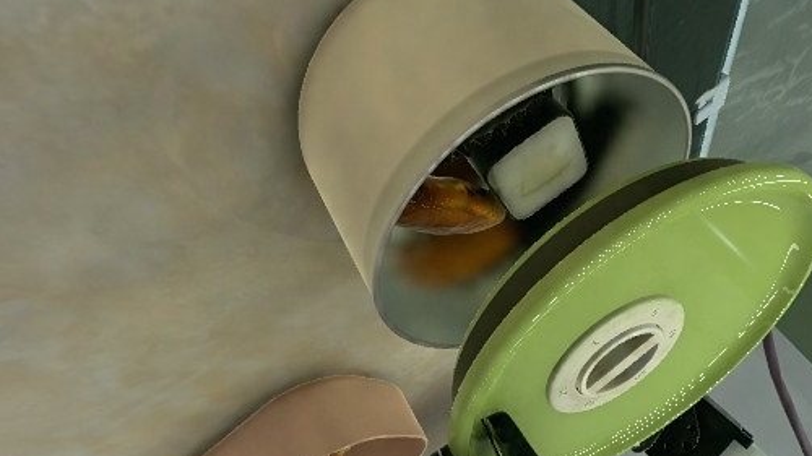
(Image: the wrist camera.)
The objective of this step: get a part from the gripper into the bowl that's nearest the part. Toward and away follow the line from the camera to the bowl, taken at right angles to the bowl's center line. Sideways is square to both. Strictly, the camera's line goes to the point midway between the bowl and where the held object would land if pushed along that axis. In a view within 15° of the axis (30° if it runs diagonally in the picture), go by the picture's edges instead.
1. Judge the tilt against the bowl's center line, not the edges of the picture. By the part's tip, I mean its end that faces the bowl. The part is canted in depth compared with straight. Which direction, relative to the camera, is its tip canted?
Away from the camera

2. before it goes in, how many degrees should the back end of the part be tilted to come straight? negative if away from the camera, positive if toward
-10°

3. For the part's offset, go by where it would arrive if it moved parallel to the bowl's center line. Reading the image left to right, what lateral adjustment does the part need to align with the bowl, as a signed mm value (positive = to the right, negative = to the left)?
-1.3 mm

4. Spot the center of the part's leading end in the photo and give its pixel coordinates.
x=626, y=321

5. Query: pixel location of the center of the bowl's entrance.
x=550, y=235

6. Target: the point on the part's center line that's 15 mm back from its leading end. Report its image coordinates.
x=657, y=359

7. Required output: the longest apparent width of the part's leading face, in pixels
381 px

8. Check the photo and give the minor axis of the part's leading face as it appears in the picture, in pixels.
181 px

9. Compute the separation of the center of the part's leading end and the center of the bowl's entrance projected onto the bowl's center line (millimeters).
38.5 mm

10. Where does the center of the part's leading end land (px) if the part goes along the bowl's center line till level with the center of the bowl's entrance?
x=553, y=233
